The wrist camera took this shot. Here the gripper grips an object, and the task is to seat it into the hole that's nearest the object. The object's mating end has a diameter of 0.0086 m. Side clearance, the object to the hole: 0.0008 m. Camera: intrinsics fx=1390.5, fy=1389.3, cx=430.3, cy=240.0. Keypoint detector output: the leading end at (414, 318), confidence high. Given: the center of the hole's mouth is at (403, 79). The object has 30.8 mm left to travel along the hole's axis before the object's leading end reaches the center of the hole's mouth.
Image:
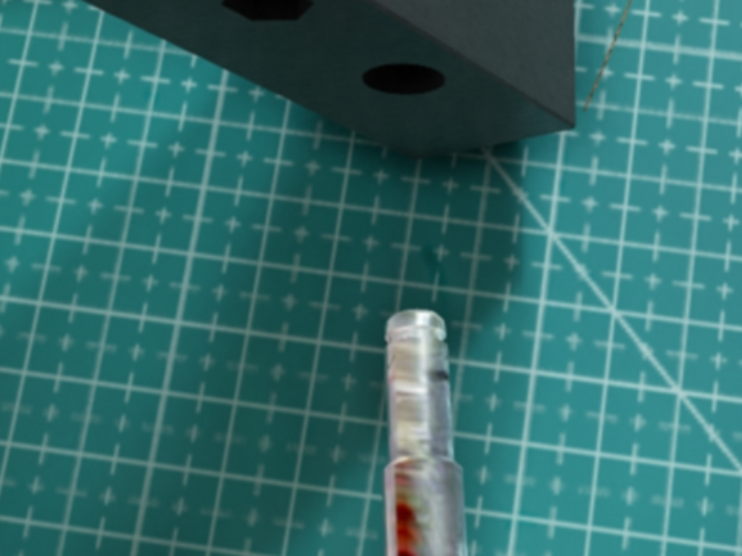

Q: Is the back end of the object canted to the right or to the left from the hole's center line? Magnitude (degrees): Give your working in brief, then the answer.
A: Leading end at (414, 318)
20 mm back along its center line: (422, 493)
If it were straight, that would be at (411, 499)
The difference has a component of 11.0 px to the right
At about 9.38 px/mm, that's 11.0 / 9.38 = 1.2 mm
Its back end leans asin(1.2 / 20) = 3° that way, so its leading end points to the left
Answer: Right, 3 deg

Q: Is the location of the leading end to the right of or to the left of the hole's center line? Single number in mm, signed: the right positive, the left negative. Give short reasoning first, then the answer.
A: Leading end at (414, 318), hole at (403, 79)
Gap along the axis ≈ 30.8 mm
Pushed straight in, it lands at (419, 61)
Its miss has a component of 15.2 px to the right
Scale that way ≈ 8.38 px/mm
Offset = 15.2 / 8.38 = 1.8 mm
Answer: 1.8

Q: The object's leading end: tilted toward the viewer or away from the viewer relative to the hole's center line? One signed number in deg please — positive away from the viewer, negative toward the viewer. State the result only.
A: 11

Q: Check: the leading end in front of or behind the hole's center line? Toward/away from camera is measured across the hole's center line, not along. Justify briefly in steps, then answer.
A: Leading end at (414, 318), hole at (403, 79)
Gap along the axis ≈ 30.8 mm
Pushed straight in, it lands at (419, 61)
Its miss has a component of 18.6 px toward the viewer
Scale that way ≈ 3.15 px/mm
Offset = 18.6 / 3.15 = 5.9 mm
Answer: In front

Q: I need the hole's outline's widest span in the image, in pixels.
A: 84 px

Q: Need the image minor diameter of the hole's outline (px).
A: 31 px

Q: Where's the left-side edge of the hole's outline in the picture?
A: (361, 78)

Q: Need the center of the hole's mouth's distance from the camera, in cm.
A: 17.0 cm

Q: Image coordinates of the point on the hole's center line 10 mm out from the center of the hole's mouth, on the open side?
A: (402, 157)

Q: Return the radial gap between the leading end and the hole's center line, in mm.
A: 6.2 mm
